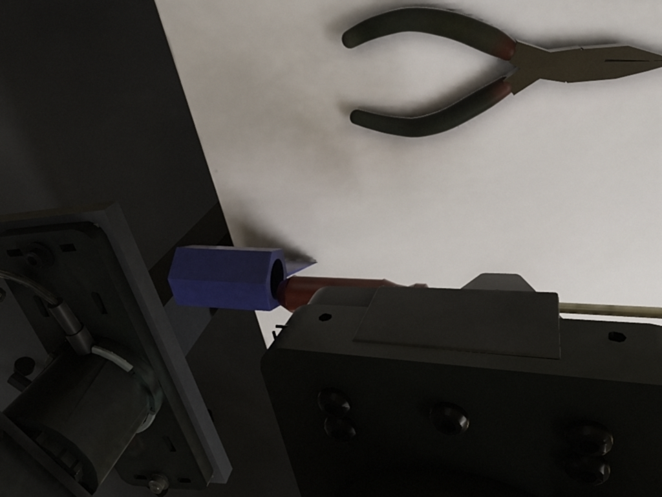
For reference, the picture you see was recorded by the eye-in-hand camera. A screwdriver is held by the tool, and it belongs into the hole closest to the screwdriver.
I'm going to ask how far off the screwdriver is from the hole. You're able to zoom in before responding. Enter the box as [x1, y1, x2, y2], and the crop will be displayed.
[230, 240, 350, 360]
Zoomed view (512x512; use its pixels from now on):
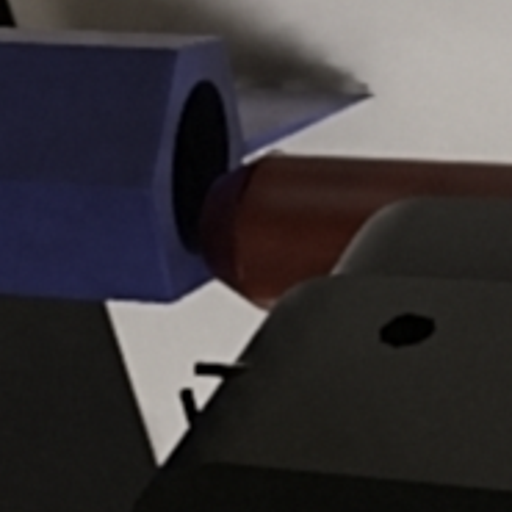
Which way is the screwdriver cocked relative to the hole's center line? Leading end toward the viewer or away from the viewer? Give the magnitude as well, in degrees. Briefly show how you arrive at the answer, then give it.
Leading end at (216, 227)
10 mm back along its center line: (312, 232)
If it were straight, that would be at (319, 233)
The difference has a component of 5.5 px toward the viewer
At about 2.95 px/mm, that's 5.5 / 2.95 = 1.9 mm
Its rear end leans asin(1.9 / 10) = 11° that way, so its leading end points away from the viewer
=> 11° away
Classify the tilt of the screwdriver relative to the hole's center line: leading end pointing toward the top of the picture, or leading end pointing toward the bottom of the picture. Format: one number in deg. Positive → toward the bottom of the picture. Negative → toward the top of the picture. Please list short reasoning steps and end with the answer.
Leading end at (216, 227)
10 mm back along its center line: (312, 232)
If it were straight, that would be at (319, 233)
The difference has a component of 1.2 px toward the top of the picture
At about 10.91 px/mm, that's 1.2 / 10.91 = 0.1 mm
Its rear end leans asin(0.1 / 10) = 1° that way, so its leading end points toward the bottom of the picture
=> 1
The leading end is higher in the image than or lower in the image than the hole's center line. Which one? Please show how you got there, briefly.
Leading end at (216, 227), hole at (201, 167)
Gap along the axis ≈ 1.0 mm
Pushed straight in, it lands at (206, 226)
Its miss has a component of 59.1 px toward the bottom of the picture
Scale that way ≈ 10.78 px/mm
Offset = 59.1 / 10.78 = 5.5 mm
=> lower
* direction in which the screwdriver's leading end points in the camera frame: [-0.92, -0.01, 0.40]
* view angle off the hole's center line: 71°
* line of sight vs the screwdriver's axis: 61°
